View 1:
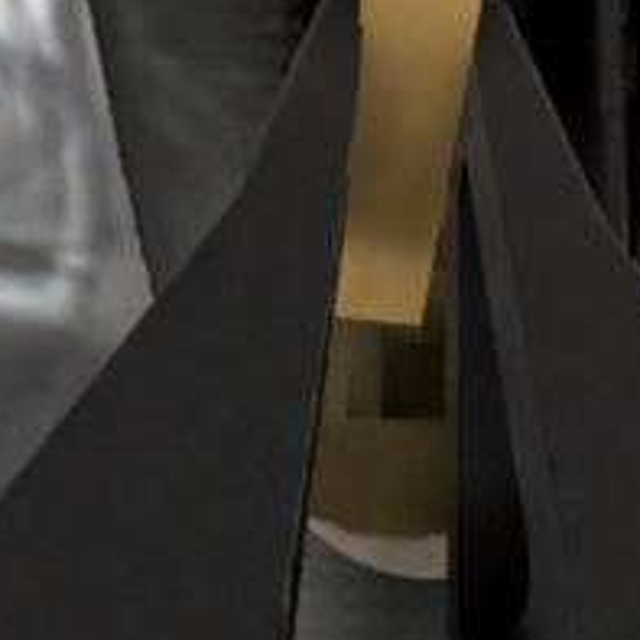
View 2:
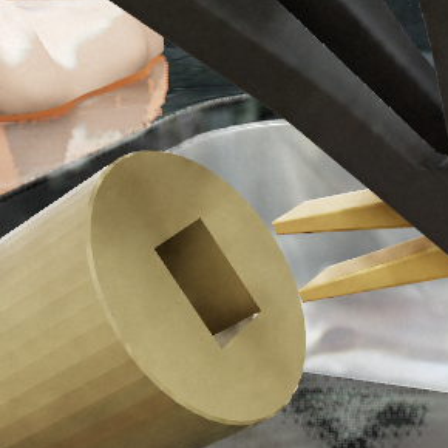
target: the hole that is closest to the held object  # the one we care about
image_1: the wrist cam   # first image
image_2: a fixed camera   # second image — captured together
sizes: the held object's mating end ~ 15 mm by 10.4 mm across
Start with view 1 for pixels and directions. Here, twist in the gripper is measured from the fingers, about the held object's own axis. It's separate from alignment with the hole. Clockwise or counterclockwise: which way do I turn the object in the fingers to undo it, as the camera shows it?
counterclockwise
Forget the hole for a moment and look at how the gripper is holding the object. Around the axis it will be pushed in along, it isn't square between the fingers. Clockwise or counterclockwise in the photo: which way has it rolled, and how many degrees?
clockwise, 3 degrees
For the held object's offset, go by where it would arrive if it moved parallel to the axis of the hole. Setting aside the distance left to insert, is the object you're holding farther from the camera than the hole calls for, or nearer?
Farther
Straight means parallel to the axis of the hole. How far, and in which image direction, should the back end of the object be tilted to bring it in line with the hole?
14° to the left
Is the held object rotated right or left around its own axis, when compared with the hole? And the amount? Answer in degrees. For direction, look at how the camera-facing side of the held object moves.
1° left
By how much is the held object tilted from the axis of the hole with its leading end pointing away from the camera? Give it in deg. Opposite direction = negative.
-9
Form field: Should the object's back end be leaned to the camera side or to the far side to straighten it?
The back end should be leaned 9° to the camera side.
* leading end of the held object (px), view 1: (380, 268)
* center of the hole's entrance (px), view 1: (412, 343)
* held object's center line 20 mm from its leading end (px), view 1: (395, 167)
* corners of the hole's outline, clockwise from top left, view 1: (354, 269), (476, 270), (473, 419), (345, 417)
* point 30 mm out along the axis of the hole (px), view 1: (384, 261)
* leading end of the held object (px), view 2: (303, 251)
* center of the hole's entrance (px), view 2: (210, 281)
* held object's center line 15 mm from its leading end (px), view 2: (374, 238)
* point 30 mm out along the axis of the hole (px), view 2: (339, 209)
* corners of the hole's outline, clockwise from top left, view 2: (153, 248), (200, 217), (261, 310), (221, 349)
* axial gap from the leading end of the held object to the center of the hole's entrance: 18.6 mm
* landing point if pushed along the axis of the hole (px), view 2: (226, 293)
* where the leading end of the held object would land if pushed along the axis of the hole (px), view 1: (398, 317)
